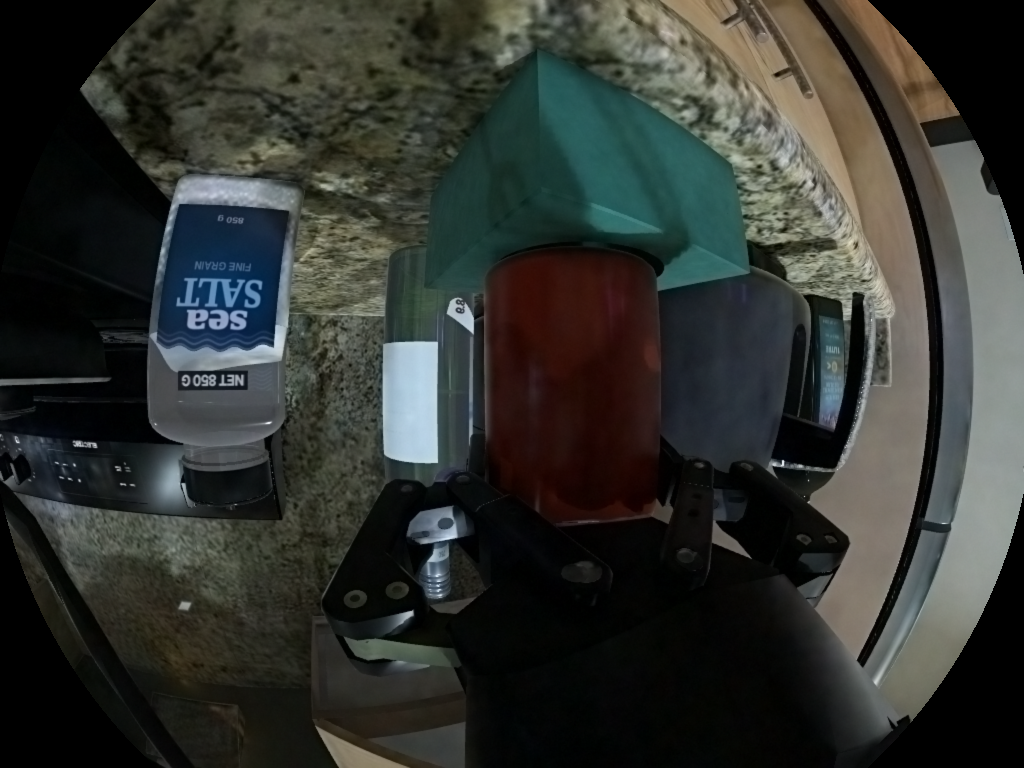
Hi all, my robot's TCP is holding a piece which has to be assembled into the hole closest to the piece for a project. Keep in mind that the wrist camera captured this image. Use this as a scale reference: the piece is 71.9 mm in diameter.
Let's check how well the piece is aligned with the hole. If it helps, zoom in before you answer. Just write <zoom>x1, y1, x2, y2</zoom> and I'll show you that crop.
<zoom>250, 80, 740, 570</zoom>
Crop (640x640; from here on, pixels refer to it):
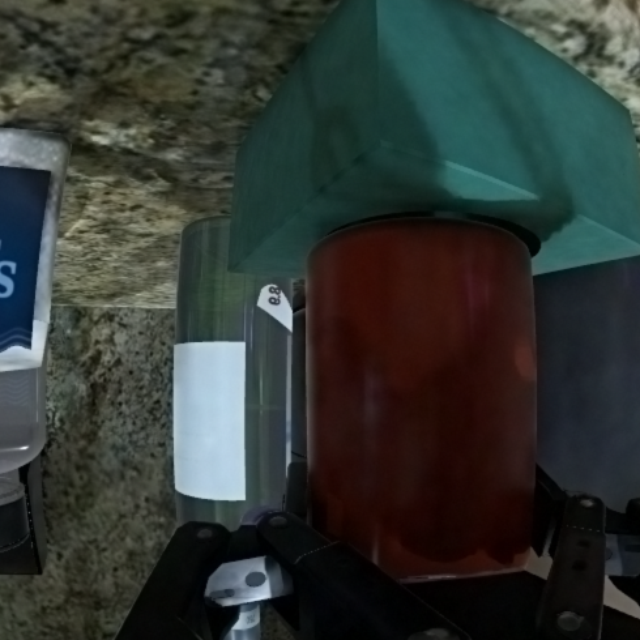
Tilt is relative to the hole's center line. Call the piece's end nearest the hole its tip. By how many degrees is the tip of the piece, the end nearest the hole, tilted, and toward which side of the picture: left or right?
2° to the left
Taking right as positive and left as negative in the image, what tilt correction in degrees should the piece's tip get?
2°
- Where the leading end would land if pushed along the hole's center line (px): [417, 246]
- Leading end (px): [417, 250]
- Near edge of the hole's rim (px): [432, 210]
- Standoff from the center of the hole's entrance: 1.5 mm
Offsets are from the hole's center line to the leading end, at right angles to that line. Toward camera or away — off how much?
4.3 mm toward the camera.
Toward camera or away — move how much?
4.3 mm away from the camera.
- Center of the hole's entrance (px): [431, 249]
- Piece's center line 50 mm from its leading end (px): [421, 406]
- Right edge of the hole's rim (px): [538, 252]
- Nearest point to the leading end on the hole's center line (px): [431, 254]
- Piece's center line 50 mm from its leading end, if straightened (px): [417, 406]
